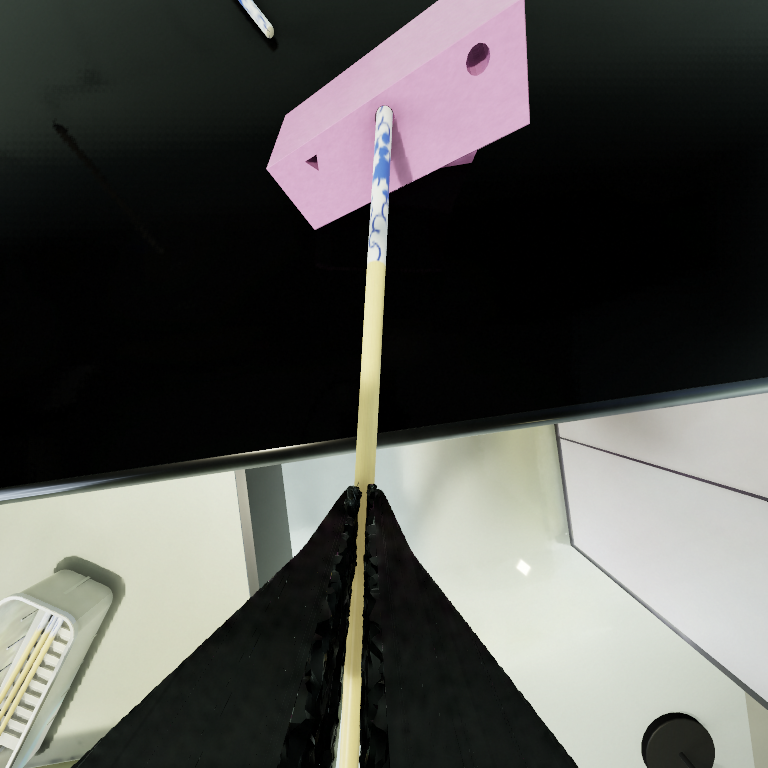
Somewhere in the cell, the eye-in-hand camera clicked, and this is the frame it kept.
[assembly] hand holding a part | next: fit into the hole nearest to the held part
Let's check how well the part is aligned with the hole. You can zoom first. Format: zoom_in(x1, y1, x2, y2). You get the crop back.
zoom_in(330, 80, 440, 190)
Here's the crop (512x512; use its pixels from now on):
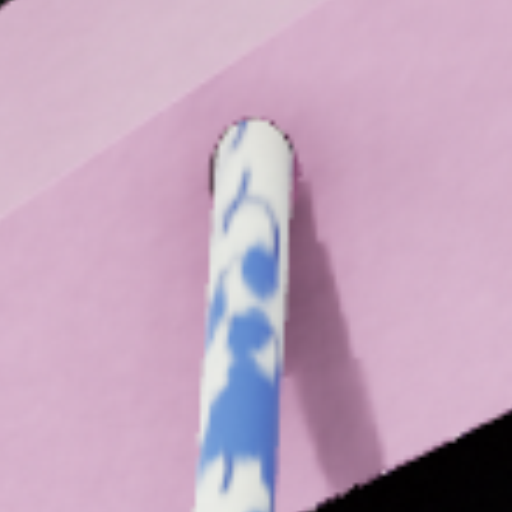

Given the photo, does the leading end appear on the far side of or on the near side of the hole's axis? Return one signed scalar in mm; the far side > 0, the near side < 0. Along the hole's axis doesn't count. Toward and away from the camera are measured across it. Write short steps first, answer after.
Leading end at (254, 156), hole at (254, 177)
Gap along the axis ≈ 0.7 mm
Pushed straight in, it lands at (255, 152)
Its miss has a component of 25.1 px to the near side
Scale that way ≈ 13.34 px/mm
Offset = 25.1 / 13.34 = 1.9 mm
Answer: -1.9

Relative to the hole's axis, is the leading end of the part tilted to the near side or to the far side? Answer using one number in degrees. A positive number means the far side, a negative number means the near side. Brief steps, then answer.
If it were straight, the part would be seen about 22° from end-on
It's seen about 35° from end-on
Its back end leans 35 - 22 = 13° to the far side, so its leading end points to the near side
Answer: -13

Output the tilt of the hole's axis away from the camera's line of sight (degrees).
23°

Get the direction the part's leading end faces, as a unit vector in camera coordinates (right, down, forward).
[0.04, -0.98, 0.21]
